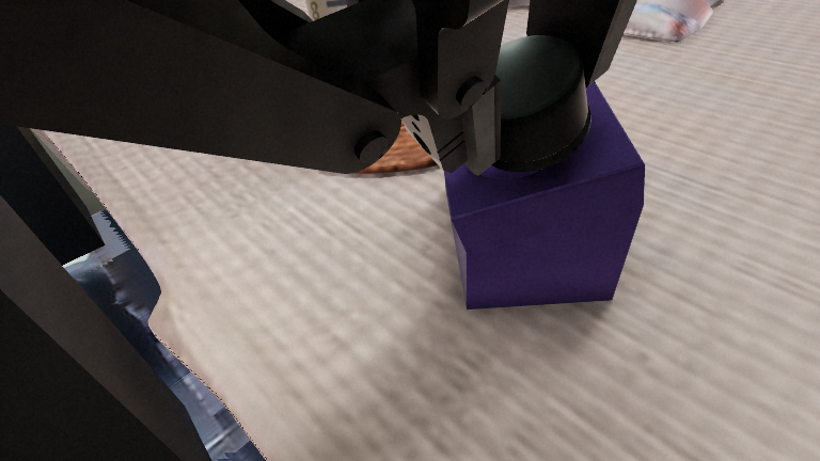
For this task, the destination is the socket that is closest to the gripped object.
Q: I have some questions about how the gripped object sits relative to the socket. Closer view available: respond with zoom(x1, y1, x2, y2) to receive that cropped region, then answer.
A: zoom(430, 50, 700, 320)
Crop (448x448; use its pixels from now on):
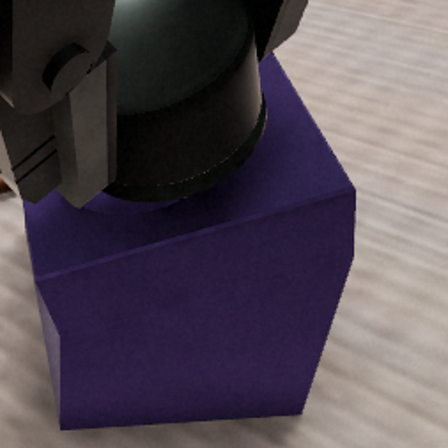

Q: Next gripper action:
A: Swing the gripped object's rear end 2° right and 5° away from the camera, pivoting on its leading end. Shift the gripped object 4.9 mm left and 6.4 mm away from the camera. Then push it straight in.

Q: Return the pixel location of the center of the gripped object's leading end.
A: (166, 127)

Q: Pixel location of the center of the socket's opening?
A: (139, 149)

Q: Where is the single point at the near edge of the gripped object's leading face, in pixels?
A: (183, 197)

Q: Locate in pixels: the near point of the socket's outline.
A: (152, 210)

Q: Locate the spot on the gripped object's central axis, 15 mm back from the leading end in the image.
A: (147, 55)

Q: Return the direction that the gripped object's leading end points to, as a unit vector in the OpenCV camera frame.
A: [0.38, 0.52, 0.76]

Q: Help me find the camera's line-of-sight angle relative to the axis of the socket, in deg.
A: 49°

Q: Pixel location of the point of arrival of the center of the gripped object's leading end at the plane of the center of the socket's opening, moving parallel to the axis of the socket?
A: (174, 166)

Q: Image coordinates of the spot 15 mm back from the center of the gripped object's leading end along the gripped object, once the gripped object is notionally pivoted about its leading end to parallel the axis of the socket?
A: (150, 48)
